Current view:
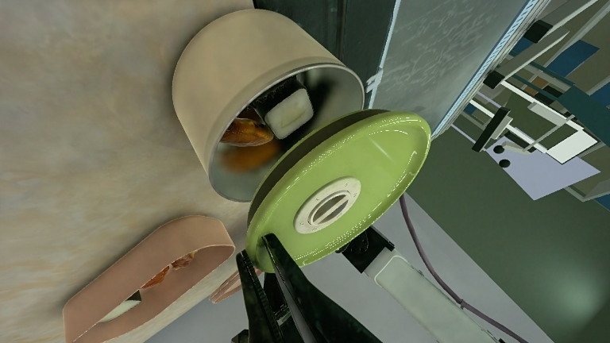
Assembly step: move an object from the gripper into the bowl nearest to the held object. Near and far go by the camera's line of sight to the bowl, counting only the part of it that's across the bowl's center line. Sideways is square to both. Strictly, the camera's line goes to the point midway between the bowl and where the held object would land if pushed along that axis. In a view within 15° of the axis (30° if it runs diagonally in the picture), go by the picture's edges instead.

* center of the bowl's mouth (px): (295, 147)
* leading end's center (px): (332, 189)
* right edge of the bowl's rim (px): (360, 93)
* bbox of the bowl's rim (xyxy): [211, 66, 360, 201]
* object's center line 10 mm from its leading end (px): (342, 201)
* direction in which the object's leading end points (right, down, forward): [-0.51, -0.65, 0.56]
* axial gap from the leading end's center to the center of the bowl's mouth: 38.5 mm
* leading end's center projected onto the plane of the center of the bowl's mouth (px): (297, 146)
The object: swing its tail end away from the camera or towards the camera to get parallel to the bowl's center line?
away
